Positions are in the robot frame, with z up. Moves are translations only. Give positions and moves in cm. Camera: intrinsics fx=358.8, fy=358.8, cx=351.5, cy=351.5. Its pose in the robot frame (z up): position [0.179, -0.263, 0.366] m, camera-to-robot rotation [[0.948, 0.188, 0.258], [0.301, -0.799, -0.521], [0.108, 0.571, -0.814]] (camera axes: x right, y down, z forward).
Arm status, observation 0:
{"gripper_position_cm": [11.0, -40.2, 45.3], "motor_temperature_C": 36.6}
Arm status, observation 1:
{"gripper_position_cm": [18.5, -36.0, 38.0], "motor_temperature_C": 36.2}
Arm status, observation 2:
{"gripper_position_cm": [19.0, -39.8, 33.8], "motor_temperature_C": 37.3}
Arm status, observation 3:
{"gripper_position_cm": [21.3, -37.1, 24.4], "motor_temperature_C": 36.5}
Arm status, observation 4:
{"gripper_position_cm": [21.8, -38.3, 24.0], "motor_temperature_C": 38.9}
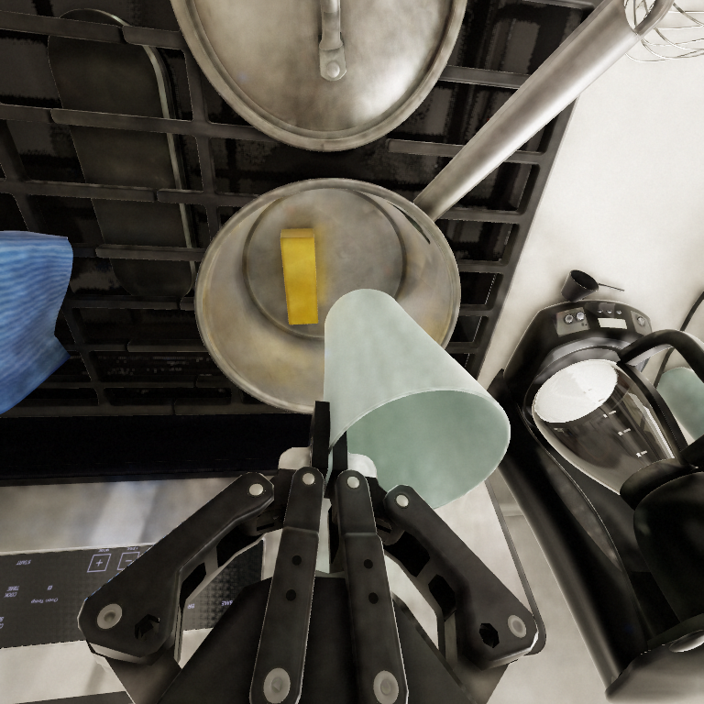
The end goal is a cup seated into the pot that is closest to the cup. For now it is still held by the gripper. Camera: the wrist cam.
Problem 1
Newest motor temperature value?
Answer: 38.9 C

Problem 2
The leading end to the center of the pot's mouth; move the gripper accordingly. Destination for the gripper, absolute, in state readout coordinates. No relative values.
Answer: [19.7, -38.8, 23.7]

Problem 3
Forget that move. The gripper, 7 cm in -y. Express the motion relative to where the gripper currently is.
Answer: [0.0, -7.0, 0.0]
